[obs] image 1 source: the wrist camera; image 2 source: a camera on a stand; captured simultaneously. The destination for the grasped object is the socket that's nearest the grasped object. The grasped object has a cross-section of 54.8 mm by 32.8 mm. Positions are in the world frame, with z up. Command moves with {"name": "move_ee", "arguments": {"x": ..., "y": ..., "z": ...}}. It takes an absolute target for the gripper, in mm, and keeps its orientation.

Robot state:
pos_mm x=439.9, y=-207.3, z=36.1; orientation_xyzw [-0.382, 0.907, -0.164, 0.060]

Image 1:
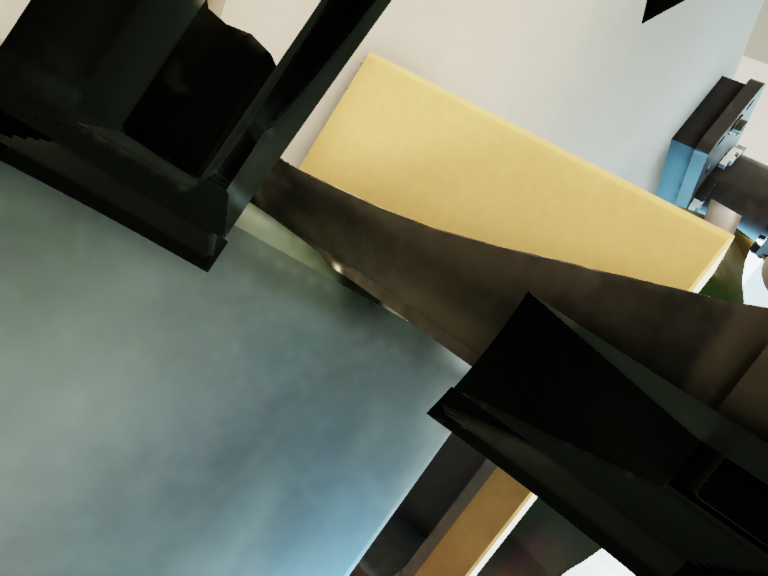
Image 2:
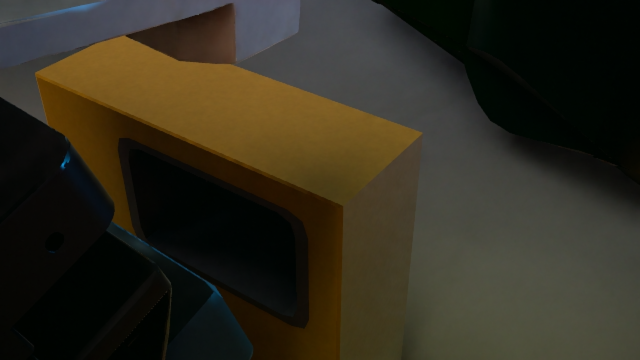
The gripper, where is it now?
x=439.9, y=-207.3, z=36.1
